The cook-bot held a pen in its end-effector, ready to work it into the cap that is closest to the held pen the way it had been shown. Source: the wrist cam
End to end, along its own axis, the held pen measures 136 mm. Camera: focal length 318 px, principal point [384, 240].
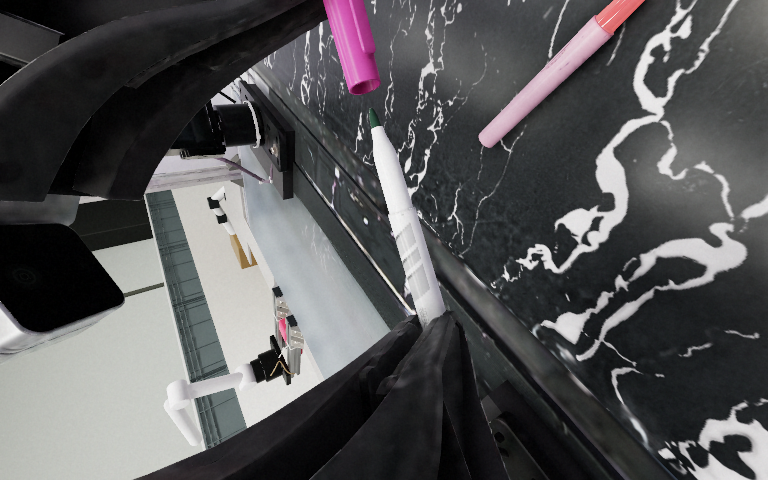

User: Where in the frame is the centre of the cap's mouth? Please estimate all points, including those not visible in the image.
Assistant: [365, 87]
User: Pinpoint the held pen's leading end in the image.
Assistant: [370, 108]
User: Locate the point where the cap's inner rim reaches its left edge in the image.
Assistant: [351, 91]
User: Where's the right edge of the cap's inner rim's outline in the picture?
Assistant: [378, 83]
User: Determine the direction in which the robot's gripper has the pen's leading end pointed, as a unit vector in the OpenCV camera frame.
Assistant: [-0.29, -0.95, -0.10]
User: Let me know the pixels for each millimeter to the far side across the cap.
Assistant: 1.2
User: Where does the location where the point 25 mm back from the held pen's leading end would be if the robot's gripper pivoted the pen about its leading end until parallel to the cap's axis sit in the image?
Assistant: [390, 180]
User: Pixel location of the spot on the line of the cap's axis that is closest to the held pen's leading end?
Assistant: [369, 104]
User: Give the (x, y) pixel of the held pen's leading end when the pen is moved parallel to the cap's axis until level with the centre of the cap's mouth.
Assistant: [366, 91]
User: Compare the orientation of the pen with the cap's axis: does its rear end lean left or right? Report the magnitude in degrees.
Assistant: Right, 1.4°
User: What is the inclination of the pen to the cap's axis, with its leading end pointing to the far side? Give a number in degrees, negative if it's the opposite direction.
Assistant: -1.3
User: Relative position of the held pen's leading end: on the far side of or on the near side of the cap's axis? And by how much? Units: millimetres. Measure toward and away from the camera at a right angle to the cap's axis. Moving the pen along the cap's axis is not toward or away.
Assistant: Far side, 3 mm
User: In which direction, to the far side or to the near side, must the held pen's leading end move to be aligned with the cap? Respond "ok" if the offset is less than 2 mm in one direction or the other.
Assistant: Near side
